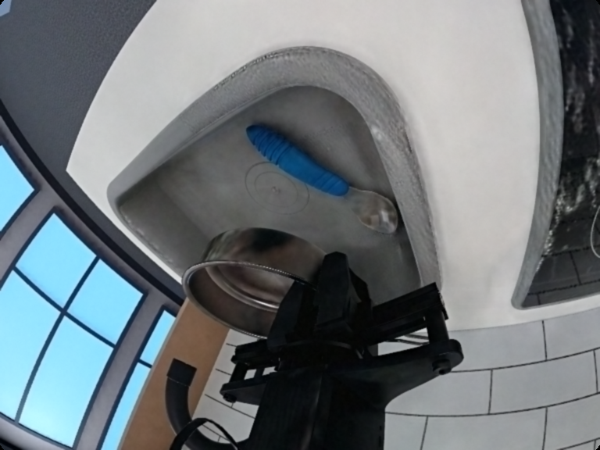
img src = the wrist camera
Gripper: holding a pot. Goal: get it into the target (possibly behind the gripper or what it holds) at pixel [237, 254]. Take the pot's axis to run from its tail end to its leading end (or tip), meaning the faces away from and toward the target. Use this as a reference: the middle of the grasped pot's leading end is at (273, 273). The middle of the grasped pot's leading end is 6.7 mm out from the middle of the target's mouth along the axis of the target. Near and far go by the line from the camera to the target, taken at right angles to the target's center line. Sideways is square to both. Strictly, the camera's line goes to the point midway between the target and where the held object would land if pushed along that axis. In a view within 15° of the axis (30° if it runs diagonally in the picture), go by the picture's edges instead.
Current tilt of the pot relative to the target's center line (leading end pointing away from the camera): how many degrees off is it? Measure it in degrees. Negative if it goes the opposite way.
6
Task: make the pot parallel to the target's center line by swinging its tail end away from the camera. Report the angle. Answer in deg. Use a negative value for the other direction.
6
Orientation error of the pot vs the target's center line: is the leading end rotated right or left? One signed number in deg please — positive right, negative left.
-5
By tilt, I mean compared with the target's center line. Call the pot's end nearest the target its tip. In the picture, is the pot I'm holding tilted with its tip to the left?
Yes
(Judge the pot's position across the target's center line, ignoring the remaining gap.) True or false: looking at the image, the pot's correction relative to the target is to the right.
False
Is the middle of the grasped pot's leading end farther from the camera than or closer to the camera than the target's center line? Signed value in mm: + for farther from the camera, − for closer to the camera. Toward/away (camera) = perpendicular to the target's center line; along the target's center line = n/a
-11.8
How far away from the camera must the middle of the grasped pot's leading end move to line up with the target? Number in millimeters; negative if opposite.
11.8
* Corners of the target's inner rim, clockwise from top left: (106, 204), (337, 51), (430, 310), (216, 303)
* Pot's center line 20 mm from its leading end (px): (265, 300)
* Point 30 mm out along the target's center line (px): (218, 292)
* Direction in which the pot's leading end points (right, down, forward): [0.16, -0.70, 0.69]
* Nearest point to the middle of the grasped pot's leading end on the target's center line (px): (233, 262)
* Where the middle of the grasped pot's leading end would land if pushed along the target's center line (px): (276, 264)
